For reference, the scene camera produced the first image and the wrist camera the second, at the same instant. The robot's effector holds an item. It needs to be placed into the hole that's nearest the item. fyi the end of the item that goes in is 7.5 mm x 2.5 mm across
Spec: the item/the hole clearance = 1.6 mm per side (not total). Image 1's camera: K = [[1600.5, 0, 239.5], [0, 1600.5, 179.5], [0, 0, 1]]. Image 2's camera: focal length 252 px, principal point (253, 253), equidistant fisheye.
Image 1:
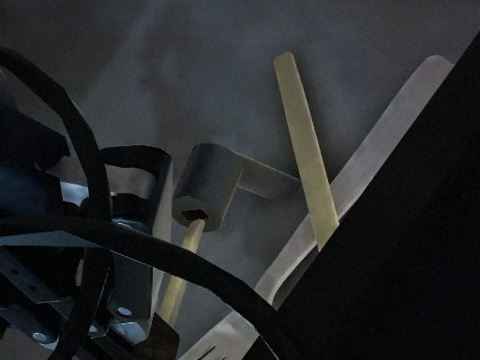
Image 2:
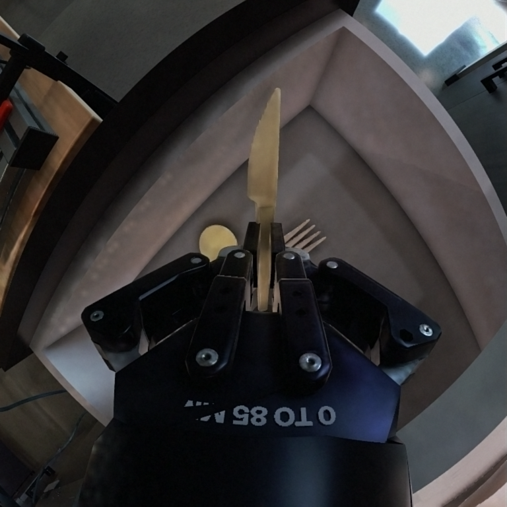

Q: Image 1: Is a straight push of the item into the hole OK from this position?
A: No. Tilt the item's rear end 3° left and 3° away from the camera, pivoting on its leading end. Roll it 18° clockwise, as seen from its rear end. Shift the item 2 mm left and 2 mm away from the camera. Then push it straight in.
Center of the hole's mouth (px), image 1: (194, 214)
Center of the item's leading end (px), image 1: (198, 221)
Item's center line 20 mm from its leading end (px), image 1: (183, 264)
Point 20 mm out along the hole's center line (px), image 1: (177, 257)
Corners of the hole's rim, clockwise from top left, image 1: (179, 211), (202, 208), (210, 218), (187, 220)
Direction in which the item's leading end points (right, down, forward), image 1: [0.25, -0.76, 0.61]
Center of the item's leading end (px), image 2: (262, 310)
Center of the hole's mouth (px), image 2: (266, 313)
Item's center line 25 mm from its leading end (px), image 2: (263, 286)
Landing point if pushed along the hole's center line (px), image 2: (262, 313)
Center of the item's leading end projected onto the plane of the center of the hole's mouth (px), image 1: (201, 214)
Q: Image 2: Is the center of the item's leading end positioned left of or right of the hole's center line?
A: Left
